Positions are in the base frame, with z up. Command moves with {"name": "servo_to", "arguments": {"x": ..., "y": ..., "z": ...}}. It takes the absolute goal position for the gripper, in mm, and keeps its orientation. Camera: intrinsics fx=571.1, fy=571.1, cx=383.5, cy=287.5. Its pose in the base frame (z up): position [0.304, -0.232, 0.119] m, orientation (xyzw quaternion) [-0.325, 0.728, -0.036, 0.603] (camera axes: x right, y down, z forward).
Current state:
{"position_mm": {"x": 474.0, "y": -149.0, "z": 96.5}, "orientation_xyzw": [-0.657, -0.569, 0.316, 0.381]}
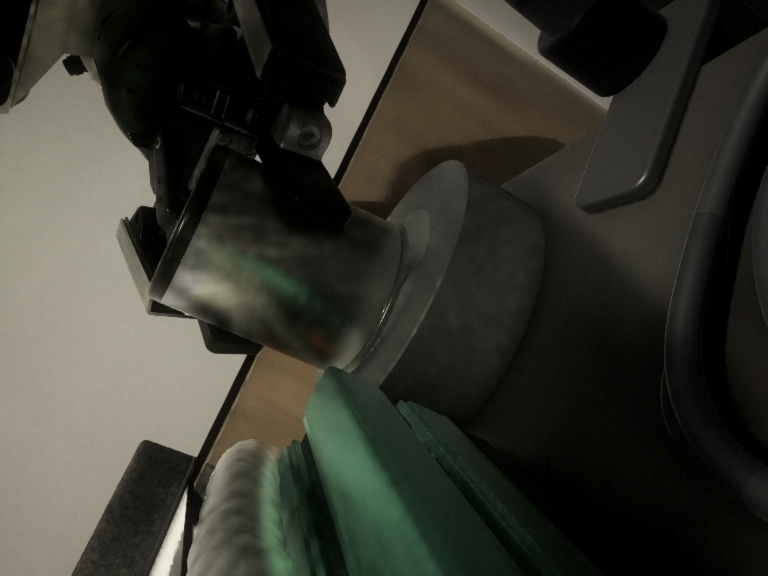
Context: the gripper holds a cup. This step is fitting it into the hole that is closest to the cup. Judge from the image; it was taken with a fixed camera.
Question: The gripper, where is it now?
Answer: {"x": 474.0, "y": -149.0, "z": 96.5}
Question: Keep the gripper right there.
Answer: {"name": "servo_to", "arguments": {"x": 474.0, "y": -149.0, "z": 96.5}}
